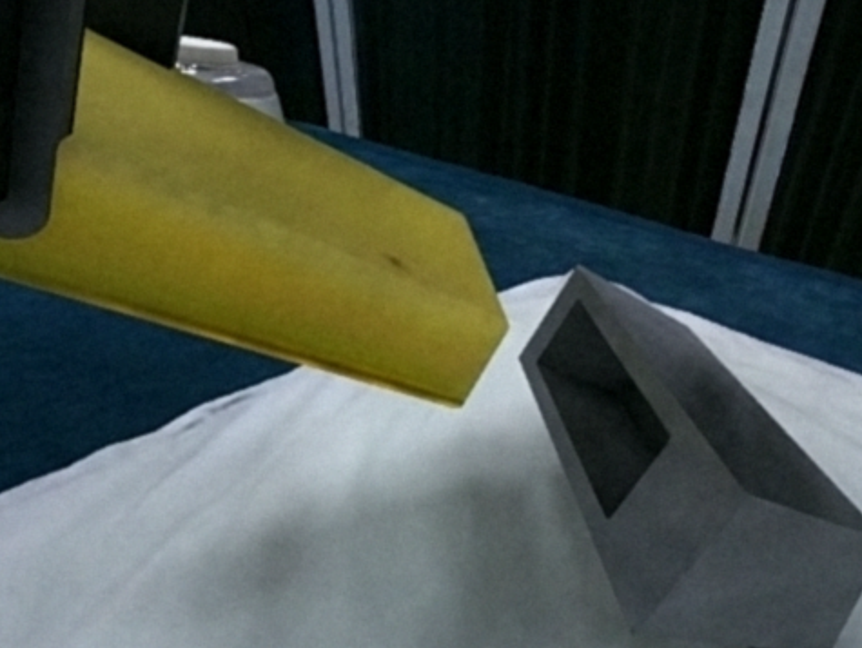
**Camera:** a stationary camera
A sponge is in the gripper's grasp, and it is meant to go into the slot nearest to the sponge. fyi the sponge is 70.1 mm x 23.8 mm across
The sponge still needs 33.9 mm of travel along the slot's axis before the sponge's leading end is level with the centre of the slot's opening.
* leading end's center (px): (464, 299)
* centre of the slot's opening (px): (590, 392)
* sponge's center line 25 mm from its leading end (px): (365, 258)
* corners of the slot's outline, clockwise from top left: (578, 297), (672, 437), (607, 522), (535, 362)
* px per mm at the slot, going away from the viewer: 2.0
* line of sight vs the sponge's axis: 72.4°
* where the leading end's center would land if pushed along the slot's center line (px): (569, 346)
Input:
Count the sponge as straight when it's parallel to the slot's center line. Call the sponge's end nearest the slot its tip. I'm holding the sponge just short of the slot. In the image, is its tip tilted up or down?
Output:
Up
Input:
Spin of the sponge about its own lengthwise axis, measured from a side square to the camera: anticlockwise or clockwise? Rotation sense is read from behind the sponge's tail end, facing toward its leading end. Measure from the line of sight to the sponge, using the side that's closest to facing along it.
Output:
clockwise
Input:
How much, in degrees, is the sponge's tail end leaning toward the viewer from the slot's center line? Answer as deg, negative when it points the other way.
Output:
0.4
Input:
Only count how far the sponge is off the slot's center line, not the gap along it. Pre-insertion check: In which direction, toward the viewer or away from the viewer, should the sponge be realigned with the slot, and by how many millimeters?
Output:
Toward the viewer, 21.4 mm
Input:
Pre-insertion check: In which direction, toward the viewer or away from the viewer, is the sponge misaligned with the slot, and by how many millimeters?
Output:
Away from the viewer, 21.4 mm
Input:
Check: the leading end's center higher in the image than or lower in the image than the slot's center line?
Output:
higher
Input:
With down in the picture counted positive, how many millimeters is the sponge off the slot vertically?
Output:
-9.5 mm
